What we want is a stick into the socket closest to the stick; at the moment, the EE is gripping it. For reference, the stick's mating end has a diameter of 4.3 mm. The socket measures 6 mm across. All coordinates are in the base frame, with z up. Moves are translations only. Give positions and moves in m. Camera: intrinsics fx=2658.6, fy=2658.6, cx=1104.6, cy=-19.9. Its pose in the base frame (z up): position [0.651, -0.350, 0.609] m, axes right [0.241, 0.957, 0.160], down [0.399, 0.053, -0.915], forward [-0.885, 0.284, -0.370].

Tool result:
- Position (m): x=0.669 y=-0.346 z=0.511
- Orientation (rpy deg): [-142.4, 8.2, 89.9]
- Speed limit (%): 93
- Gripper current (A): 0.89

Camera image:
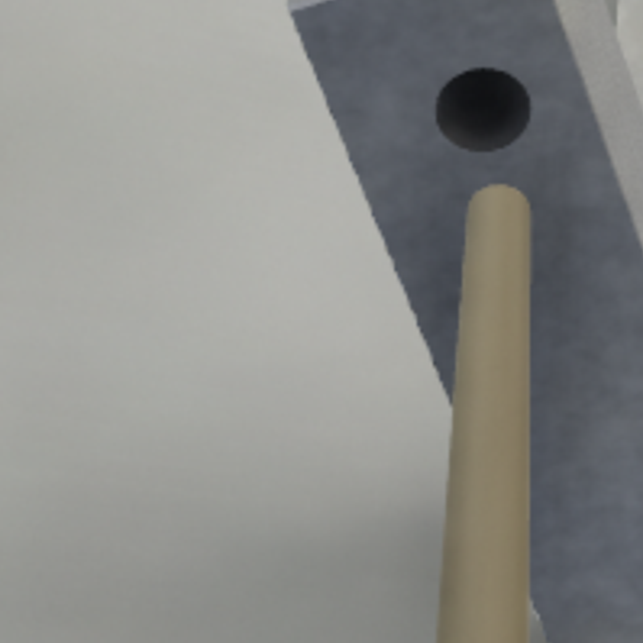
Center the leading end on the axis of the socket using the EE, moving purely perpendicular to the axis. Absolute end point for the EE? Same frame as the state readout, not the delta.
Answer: x=0.669 y=-0.347 z=0.512
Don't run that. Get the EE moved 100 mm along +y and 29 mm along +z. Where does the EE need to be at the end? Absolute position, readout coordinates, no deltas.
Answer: x=0.669 y=-0.246 z=0.540
